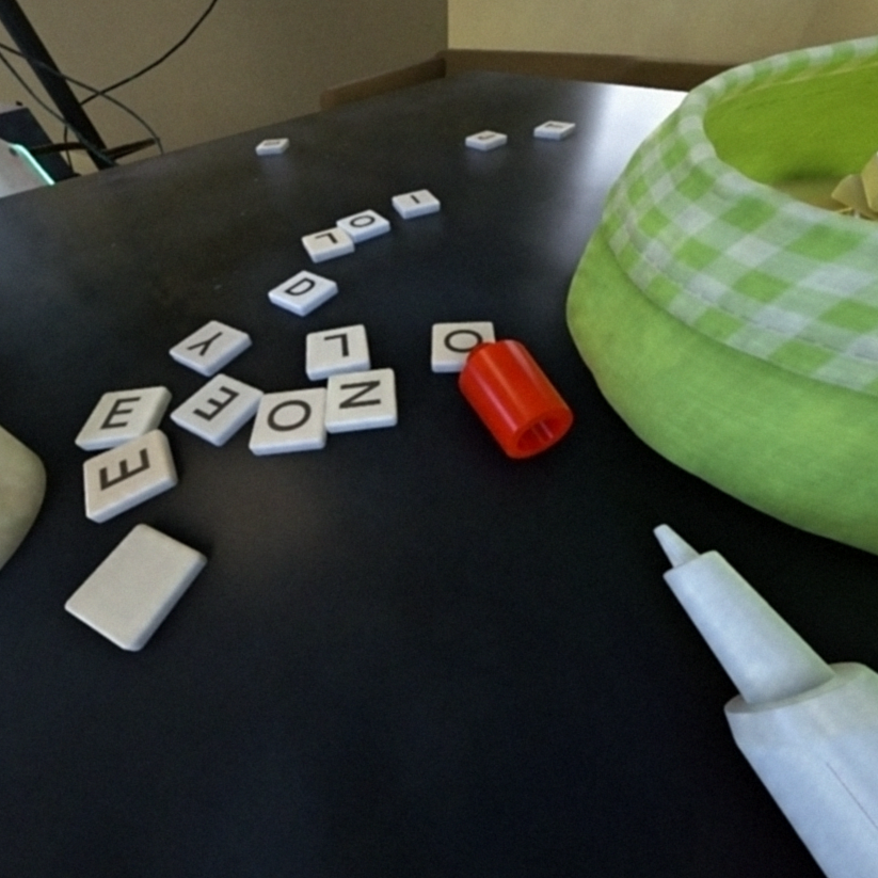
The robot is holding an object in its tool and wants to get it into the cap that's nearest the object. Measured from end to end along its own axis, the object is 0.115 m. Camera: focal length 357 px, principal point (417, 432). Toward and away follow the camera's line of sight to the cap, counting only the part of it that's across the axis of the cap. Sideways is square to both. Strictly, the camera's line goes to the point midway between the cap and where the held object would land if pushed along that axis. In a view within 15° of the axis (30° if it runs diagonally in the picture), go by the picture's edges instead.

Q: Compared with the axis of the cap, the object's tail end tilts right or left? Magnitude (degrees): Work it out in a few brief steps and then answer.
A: Leading end at (658, 526)
20 mm back along its center line: (772, 667)
If it were straight, that would be at (774, 666)
The difference has a component of 2.1 px left
At about 8.8 px/mm, that's 2.1 / 8.8 = 0.2 mm
Its tail end leans asin(0.2 / 20) = 1° that way, so its leading end points right
So: left, 1 deg

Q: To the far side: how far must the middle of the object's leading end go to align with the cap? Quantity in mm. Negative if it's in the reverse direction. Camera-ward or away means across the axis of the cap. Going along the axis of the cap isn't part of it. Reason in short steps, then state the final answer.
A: Leading end at (658, 526), cap at (539, 435)
Gap along the axis ≈ 26.7 mm
Pushed straight in, it lands at (562, 410)
Its miss has a component of 7.2 px to the near side
Scale that way ≈ 2.18 px/mm
Offset = 7.2 / 2.18 = 3.3 mm
So: 3.3

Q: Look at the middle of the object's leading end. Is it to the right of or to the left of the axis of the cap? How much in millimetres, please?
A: right, 6.7 mm
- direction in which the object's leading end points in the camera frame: [-0.32, -0.73, 0.60]
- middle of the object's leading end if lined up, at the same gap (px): (622, 549)
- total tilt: 1 deg
